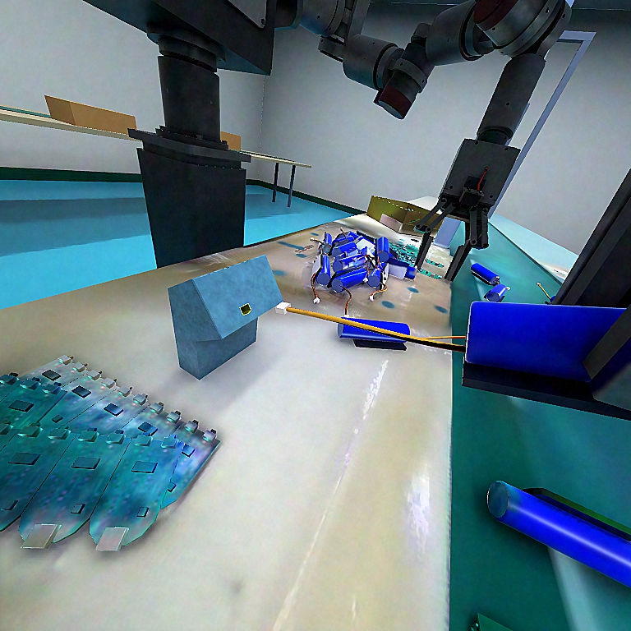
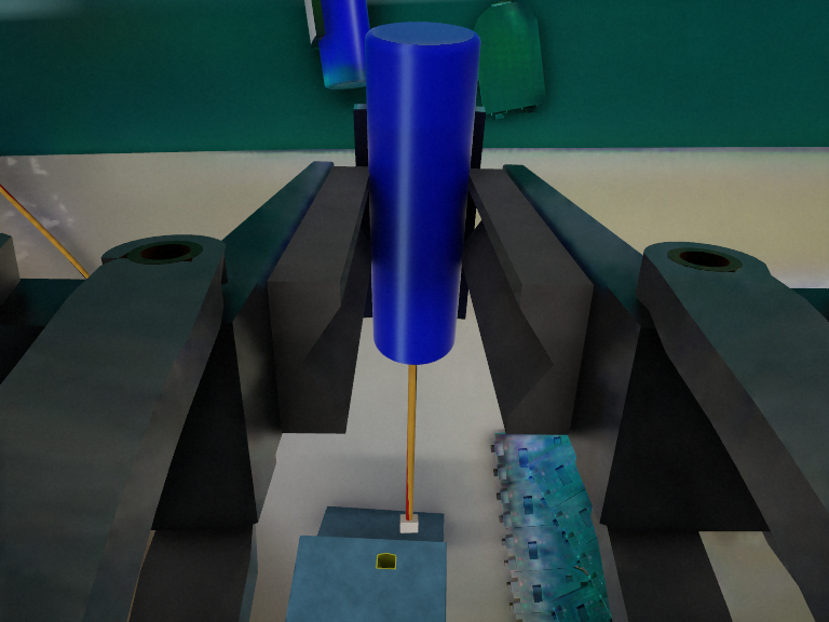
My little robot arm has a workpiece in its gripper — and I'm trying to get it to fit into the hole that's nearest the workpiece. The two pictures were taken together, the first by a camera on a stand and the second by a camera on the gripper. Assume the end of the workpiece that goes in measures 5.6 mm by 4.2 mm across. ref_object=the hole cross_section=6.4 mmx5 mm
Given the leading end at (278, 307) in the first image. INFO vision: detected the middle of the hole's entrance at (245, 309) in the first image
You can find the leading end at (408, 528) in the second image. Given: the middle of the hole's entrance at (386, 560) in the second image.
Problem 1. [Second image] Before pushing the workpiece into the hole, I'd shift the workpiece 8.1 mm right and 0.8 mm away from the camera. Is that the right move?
Not yet. That move goes the wrong way. Swing the workpiece's tail end 12° toward the camera, pivoting on its leading end. Twist it 5° clockwise, as seen from its tail end. Move the workpiece 8.1 mm left and 0.8 mm away from the camera. Then guide it straight in.
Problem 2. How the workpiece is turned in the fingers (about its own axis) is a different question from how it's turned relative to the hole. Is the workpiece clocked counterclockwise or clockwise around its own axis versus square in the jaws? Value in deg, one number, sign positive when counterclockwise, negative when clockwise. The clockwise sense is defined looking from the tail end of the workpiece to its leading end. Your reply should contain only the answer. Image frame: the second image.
+2
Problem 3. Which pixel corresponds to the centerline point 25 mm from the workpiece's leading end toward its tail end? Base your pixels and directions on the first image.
(324, 312)
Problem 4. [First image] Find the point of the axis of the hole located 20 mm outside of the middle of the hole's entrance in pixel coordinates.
(269, 305)
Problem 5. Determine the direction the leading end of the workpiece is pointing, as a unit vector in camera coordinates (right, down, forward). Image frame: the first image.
[-0.85, -0.09, 0.52]
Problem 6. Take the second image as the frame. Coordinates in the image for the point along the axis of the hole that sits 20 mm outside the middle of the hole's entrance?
(384, 542)
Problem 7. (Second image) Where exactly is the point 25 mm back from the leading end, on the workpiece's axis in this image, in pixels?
(410, 480)
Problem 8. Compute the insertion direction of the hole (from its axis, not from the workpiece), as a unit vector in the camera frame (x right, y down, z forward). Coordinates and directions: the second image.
[-0.01, 0.65, 0.76]
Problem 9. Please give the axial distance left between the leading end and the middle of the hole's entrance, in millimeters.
34.4 mm
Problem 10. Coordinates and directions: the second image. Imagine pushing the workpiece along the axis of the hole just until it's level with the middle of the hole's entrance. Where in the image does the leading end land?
(408, 561)
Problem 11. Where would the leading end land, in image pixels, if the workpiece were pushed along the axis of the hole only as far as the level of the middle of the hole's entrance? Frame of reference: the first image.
(235, 315)
